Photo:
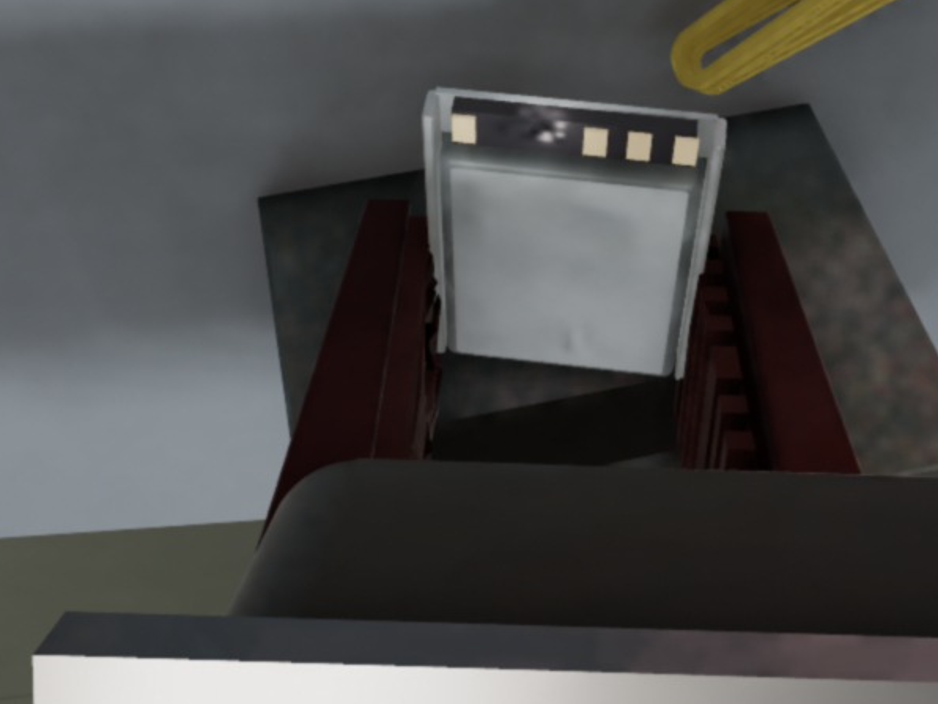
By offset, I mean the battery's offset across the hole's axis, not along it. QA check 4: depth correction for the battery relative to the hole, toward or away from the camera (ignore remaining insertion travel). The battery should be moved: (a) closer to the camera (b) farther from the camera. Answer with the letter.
a
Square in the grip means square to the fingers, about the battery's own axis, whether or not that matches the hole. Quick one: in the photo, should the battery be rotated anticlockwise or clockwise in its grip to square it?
It should be rotated anticlockwise in its grip.
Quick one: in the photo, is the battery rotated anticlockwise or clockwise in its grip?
It's rotated clockwise in its grip.
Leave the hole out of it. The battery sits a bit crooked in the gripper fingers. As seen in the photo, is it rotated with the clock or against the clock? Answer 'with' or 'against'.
with
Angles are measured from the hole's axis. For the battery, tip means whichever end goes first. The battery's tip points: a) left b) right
a
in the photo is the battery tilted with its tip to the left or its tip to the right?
left
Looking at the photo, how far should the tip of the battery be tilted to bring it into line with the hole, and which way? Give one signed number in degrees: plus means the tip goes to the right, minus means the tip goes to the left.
2°
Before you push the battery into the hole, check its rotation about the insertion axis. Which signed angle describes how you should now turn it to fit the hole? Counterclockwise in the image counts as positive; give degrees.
+20°
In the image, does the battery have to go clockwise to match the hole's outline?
No.
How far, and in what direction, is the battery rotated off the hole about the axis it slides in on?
20 degrees clockwise
